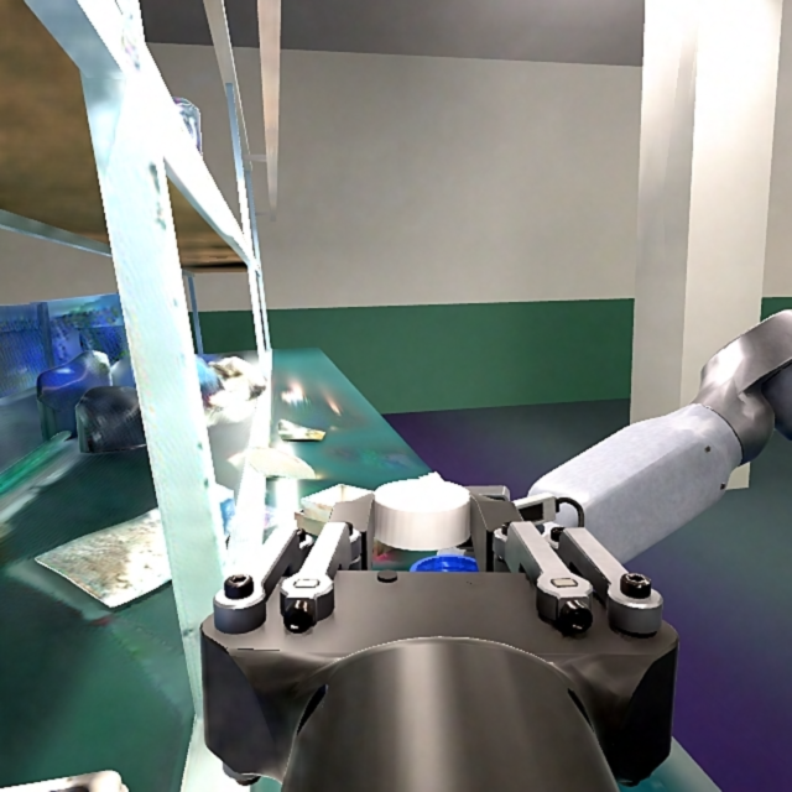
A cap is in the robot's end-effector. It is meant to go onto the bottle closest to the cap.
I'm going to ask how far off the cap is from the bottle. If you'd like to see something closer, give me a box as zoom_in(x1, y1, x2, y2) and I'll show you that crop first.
zoom_in(310, 420, 570, 680)
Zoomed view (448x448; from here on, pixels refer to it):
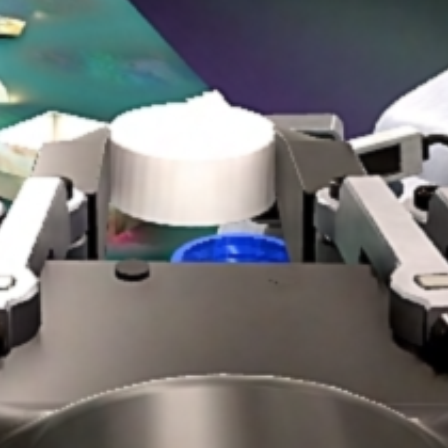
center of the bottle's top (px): [240, 262]
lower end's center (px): [191, 193]
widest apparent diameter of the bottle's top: 141 px
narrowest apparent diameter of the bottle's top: 63 px
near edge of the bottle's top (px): [242, 296]
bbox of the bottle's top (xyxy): [170, 232, 310, 295]
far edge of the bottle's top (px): [238, 232]
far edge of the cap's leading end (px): [192, 164]
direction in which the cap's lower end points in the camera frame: [0.00, 0.99, 0.15]
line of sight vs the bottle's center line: 64°
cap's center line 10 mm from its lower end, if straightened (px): [190, 149]
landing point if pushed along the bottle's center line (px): [192, 253]
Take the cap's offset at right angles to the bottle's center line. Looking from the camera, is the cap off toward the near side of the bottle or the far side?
Far side
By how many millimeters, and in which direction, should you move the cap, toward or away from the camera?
4 mm toward the camera
